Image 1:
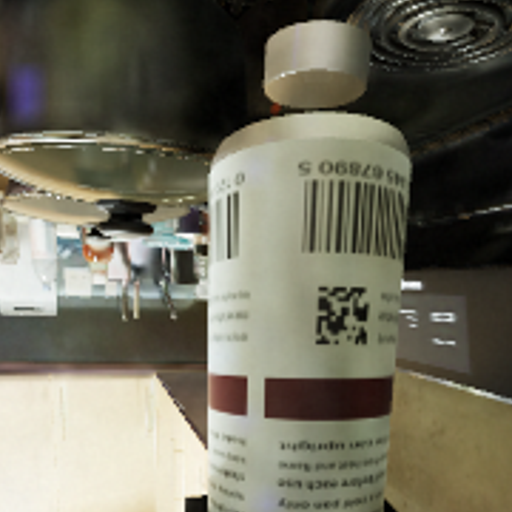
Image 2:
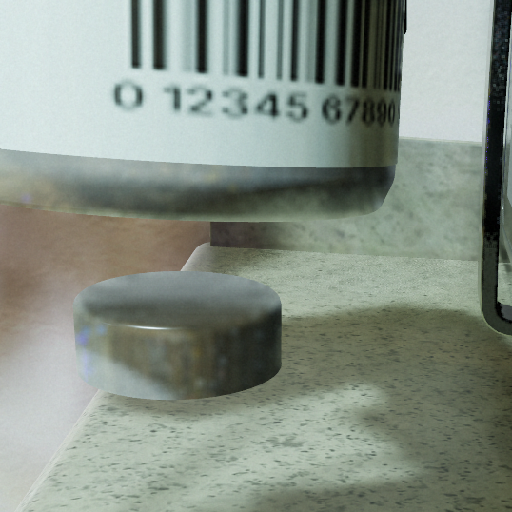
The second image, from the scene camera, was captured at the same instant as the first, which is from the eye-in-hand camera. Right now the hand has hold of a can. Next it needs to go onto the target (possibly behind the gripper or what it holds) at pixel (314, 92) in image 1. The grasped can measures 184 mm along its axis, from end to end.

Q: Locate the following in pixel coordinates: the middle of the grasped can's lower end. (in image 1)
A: (308, 153)

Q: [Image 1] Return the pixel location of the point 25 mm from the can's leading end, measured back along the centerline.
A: (303, 251)

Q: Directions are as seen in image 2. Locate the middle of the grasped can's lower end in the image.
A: (179, 197)

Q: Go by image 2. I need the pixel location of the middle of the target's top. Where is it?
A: (179, 294)

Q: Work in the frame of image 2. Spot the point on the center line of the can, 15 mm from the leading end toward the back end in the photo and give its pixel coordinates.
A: (180, 72)

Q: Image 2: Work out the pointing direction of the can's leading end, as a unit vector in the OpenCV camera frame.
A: [-0.07, 0.97, 0.24]

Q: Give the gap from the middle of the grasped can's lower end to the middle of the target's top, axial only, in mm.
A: 13

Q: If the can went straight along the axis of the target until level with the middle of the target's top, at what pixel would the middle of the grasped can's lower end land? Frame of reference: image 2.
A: (181, 300)

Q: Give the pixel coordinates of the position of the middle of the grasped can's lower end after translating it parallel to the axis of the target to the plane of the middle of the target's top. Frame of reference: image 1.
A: (312, 96)

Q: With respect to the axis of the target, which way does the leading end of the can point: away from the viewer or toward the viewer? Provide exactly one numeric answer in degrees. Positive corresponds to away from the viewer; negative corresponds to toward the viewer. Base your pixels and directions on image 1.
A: 6

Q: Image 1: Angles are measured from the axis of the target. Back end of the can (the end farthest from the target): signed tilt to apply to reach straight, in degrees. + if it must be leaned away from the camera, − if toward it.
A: 6°

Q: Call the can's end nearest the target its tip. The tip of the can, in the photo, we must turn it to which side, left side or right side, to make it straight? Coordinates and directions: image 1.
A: right

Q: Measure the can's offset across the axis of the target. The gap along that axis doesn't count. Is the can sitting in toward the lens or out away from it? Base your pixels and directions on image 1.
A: out

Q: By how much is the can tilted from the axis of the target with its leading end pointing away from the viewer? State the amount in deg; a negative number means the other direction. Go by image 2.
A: -6

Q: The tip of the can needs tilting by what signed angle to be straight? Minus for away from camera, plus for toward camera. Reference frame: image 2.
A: -6°
